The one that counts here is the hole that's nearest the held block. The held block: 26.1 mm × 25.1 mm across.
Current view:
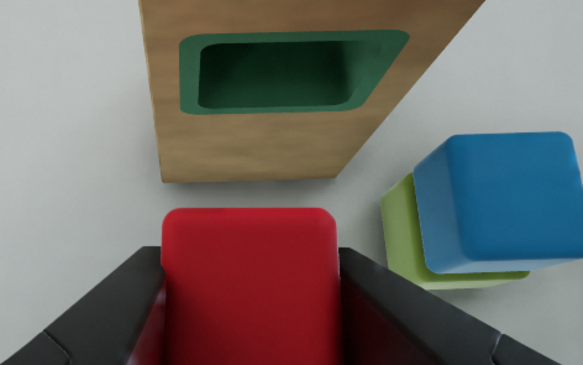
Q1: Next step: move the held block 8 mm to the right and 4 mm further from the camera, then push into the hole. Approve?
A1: Not yet. Tilt the held block's tail end 2.2° to the right and 3.3° nearer to the camera, pivoting on its leading end. Then make that move, and push it straight in.

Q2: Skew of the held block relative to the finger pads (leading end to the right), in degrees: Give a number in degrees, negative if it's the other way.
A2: 0.0

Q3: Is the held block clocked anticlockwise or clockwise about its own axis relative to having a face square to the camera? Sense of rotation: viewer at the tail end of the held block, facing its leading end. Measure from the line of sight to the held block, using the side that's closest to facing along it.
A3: clockwise
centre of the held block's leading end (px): (244, 216)
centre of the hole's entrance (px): (281, 78)
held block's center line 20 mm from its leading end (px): (247, 349)
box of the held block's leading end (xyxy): [163, 205, 336, 225]
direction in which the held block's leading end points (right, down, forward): [0.00, -0.96, 0.26]
